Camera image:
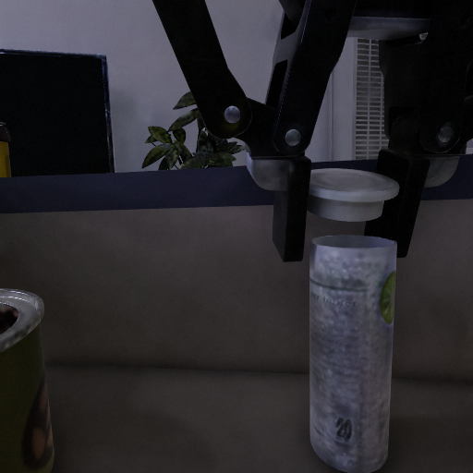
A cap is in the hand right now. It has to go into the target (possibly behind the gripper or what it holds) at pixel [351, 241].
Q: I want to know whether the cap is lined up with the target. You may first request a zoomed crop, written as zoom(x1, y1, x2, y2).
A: zoom(240, 120, 420, 300)
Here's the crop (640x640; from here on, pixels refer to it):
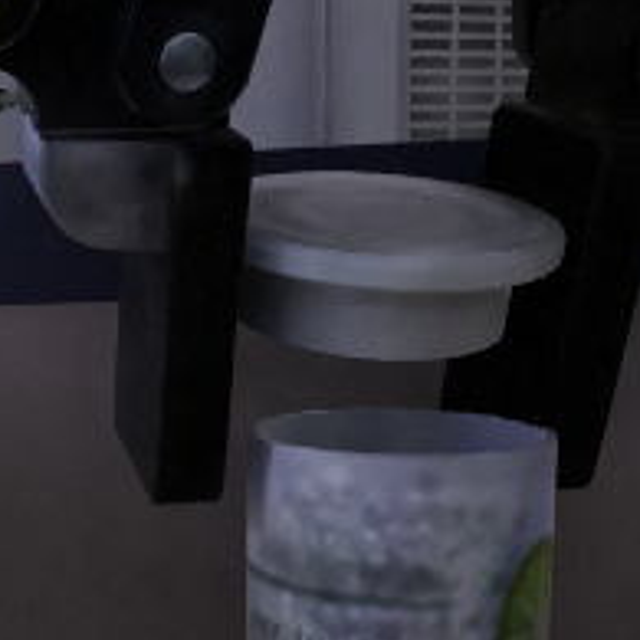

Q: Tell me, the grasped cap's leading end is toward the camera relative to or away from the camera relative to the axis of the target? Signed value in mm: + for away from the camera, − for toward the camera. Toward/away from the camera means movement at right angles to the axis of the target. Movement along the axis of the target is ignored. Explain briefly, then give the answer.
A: Lower end at [362, 312], target at [395, 430]
Gap along the axis ≈ 11.8 mm
Pushed straight in, it lands at [360, 424]
Its miss has a component of 5.0 px away from the camera
Scale that way ≈ 1.54 px/mm
Offset = 5.0 / 1.54 = 3.2 mm
Answer: 3.2

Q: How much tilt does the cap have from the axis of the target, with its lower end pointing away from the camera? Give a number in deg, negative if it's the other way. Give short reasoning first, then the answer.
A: If it were straight, the cap would be seen about 86° from end-on
It's seen about 72° from end-on
Its upper end leans 86 - 72 = 14° toward the camera, so its lower end points away from the camera
Answer: 14

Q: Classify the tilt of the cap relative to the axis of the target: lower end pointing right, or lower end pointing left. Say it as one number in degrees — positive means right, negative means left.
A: -7
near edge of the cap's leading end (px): [355, 357]
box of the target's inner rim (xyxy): [256, 410, 546, 455]
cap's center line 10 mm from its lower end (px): [375, 217]
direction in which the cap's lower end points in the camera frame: [-0.01, 0.91, 0.41]
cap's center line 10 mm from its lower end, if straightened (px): [363, 214]
